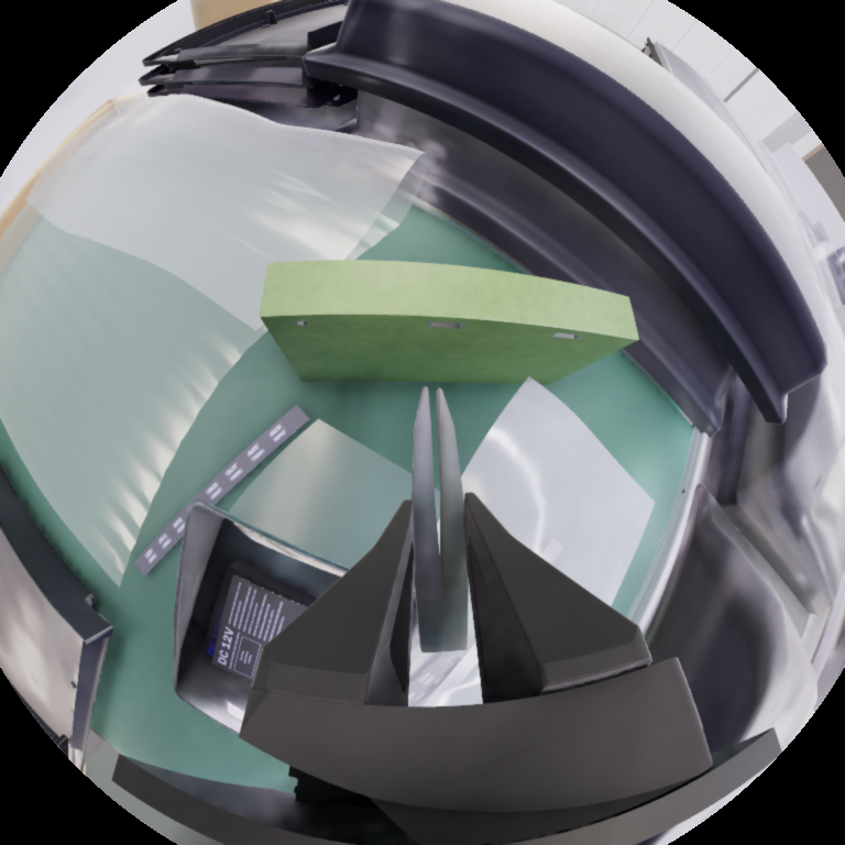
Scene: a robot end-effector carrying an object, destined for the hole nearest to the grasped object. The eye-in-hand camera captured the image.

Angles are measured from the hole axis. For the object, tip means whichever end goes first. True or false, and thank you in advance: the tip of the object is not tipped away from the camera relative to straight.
False
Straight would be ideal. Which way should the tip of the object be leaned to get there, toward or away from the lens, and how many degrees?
Toward the lens, 2°
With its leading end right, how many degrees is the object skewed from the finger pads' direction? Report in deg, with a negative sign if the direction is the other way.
-1
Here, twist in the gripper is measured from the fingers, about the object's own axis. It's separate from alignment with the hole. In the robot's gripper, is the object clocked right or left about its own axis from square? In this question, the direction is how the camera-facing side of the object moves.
Right
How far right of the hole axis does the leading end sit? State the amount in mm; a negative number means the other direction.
-6.7
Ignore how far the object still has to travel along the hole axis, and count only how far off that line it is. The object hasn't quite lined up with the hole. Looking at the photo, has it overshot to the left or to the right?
It has overshot to the left.
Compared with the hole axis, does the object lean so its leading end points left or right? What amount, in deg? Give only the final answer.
Left, 1°
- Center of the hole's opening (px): [446, 325]
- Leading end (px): [431, 386]
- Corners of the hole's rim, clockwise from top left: [432, 322], [462, 323], [459, 328], [430, 326]
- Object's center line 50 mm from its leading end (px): [438, 522]
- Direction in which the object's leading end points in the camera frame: [-0.04, -0.98, 0.17]
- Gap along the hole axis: 24.7 mm
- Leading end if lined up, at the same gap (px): [449, 385]
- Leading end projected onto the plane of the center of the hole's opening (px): [429, 325]
